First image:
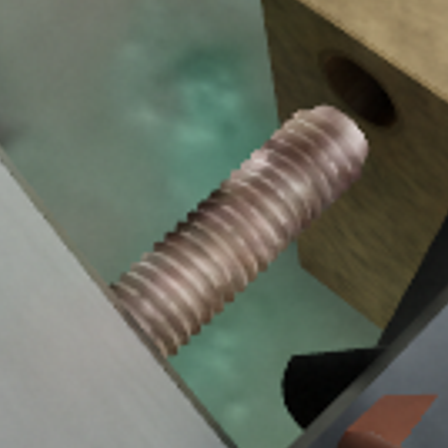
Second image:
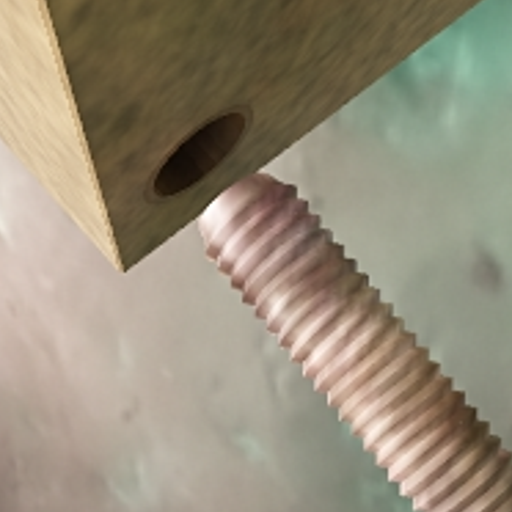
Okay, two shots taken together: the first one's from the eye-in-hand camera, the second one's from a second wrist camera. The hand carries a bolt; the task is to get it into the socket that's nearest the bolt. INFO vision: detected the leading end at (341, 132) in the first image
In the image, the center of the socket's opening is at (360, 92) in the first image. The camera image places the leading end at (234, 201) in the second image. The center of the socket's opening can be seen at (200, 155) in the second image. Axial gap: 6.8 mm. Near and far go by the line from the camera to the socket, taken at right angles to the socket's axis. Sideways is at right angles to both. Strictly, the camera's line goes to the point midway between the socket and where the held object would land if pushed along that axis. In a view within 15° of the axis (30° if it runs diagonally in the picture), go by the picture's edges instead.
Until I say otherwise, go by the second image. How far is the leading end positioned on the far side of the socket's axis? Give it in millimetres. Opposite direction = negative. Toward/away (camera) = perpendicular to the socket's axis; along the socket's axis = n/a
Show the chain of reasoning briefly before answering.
The second image: leading end at (234, 201), socket at (200, 155)
The first image: leading end at (341, 132), socket at (360, 92)
Let g be the gap along the axis, d the offset away from the second image's camera, and s the offset to the right in the second image
s ≈ -0.5 mm
In the second image it looks 5.5 mm out along the axis: 0.95 g + 0.31 d = 5.5
In the first image it looks 2.0 mm across the axis (down is positive): -0.76 d + 0.65 s = 2.0
Solving: g = 6.8 mm, d = -3.1 mm
So: -3.1
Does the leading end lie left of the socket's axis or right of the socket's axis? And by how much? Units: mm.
0.5 mm left
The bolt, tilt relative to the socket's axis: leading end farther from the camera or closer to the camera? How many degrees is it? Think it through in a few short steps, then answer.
If it were straight, the bolt would be seen about 75° from end-on
It's seen about 73° from end-on
Its tail end leans 75 - 73 = 2° closer to the camera, so its leading end points farther from the camera
So: 2° farther
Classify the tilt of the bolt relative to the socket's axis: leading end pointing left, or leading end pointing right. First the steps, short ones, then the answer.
Leading end at (234, 201)
30 mm back along its center line: (419, 427)
If it were straight, that would be at (429, 419)
The difference has a component of 12.3 px left
At about 9.75 px/mm, that's 12.3 / 9.75 = 1.3 mm
Its tail end leans asin(1.3 / 30) = 2° that way, so its leading end points right
So: right
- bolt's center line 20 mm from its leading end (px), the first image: (234, 234)
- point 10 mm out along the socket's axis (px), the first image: (308, 141)
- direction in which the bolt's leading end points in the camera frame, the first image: [0.70, -0.57, 0.43]
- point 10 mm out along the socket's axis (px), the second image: (263, 226)
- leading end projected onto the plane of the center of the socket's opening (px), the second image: (189, 151)
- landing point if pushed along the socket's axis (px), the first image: (376, 98)
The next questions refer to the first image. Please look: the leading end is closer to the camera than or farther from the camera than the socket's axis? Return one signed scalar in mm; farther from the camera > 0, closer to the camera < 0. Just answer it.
-2.4
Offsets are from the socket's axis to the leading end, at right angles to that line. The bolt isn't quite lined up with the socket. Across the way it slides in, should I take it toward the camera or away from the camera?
away
